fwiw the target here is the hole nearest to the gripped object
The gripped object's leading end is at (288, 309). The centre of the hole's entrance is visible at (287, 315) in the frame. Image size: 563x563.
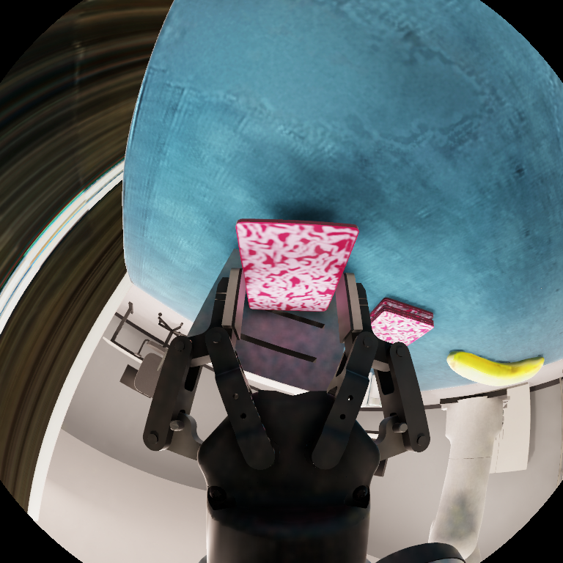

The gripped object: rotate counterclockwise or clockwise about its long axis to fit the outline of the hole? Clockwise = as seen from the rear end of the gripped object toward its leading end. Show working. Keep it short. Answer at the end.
Across its leading end, its midline runs from (250, 307) to (325, 310)
Matched to the hole, that would run from (252, 299) to (324, 319)
So it's rolled about 16° counterclockwise
=> clockwise
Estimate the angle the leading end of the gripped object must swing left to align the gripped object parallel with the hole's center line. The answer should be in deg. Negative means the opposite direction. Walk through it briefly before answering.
Leading end at (288, 309)
50 mm back along its center line: (293, 270)
If it were straight, that would be at (299, 270)
The difference has a component of 6.2 px left
At about 1.72 px/mm, that's 6.2 / 1.72 = 3.6 mm
Its rear end leans asin(3.6 / 50) = 4° that way, so its leading end points right
=> +4
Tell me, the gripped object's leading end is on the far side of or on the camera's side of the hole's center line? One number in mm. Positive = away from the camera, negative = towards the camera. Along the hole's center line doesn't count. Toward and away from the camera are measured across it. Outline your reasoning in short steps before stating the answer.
Leading end at (288, 309), hole at (287, 315)
Gap along the axis ≈ 4.6 mm
Pushed straight in, it lands at (287, 311)
Its miss has a component of 3.0 px away from the camera
Scale that way ≈ 1.15 px/mm
Offset = 3.0 / 1.15 = 2.6 mm
=> +2.6
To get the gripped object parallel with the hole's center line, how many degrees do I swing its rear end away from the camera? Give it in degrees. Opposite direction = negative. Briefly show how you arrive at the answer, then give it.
If it were straight, the gripped object would be seen about 28° from end-on
It's seen about 27° from end-on
Its rear end leans 28 - 27 = 1° towards the camera, so its leading end points away from the camera
=> +1
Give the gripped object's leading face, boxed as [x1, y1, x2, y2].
[250, 306, 325, 311]
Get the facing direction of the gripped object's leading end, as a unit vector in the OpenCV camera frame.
[-0.03, 0.54, 0.84]
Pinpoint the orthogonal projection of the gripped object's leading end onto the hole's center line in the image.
(288, 312)
